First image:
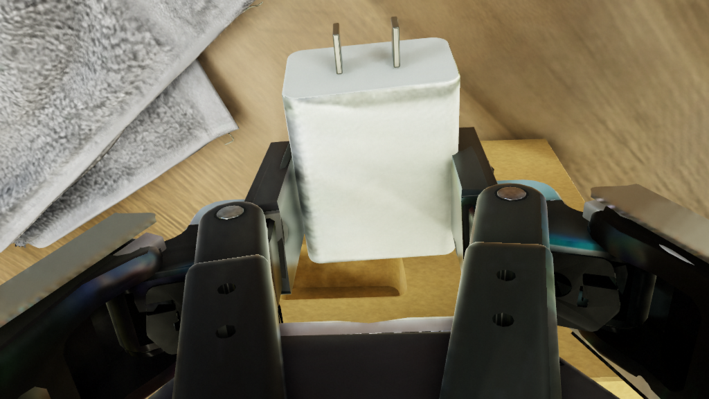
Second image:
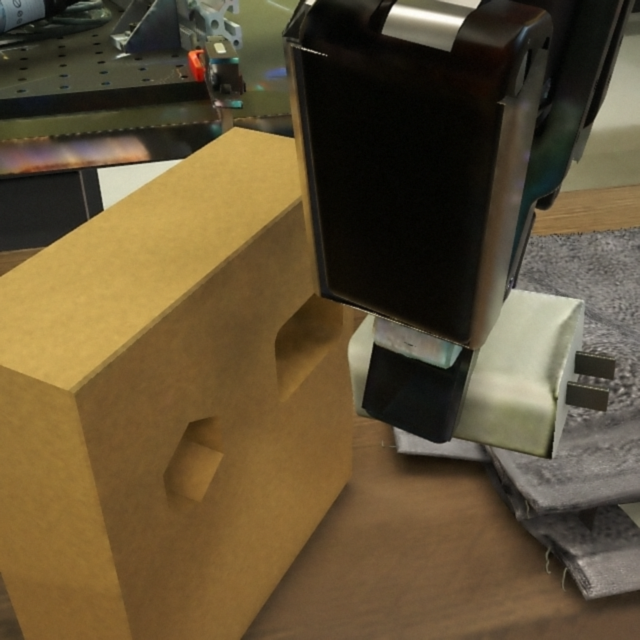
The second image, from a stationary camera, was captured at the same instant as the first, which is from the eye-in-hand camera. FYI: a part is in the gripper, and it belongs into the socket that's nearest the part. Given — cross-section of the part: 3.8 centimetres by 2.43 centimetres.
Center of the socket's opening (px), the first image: (341, 269)
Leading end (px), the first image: (380, 230)
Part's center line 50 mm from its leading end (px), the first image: (365, 57)
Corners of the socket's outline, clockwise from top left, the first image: (281, 245), (400, 241), (408, 296), (273, 300)
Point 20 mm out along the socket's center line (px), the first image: (338, 217)
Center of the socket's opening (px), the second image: (311, 334)
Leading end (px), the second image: (374, 342)
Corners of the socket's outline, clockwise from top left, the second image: (343, 263), (342, 335), (278, 411), (274, 334)
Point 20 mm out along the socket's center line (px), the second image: (375, 354)
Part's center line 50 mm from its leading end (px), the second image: (577, 378)
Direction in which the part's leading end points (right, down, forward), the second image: [-0.91, -0.16, 0.39]
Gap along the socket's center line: 25 mm
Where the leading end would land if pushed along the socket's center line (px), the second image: (289, 317)
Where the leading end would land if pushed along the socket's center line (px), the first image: (380, 297)

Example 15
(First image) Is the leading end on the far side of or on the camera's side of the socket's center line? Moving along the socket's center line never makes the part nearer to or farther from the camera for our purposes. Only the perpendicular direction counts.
Camera's side

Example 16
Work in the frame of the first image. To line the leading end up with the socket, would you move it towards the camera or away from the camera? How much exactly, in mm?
Away, 13 mm

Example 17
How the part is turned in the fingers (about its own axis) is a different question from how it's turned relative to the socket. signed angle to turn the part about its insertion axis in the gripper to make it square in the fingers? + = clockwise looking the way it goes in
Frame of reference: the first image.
+2°

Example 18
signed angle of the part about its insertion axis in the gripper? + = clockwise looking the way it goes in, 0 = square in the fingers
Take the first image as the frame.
-2°

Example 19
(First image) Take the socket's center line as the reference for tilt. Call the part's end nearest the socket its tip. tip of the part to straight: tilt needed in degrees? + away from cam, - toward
-5°

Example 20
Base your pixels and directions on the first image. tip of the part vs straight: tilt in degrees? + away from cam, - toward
+5°

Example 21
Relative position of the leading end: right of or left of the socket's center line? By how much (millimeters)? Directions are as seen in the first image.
Right, 12 mm

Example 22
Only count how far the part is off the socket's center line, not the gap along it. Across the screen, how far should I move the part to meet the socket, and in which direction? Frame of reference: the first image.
12 mm to the left

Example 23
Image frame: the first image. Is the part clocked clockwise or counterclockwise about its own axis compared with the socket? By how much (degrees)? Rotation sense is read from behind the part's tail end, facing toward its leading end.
Clockwise, 1°

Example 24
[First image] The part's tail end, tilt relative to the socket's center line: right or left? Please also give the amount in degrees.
Left, 4°

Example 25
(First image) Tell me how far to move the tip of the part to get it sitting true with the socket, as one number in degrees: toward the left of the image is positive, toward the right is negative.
4°
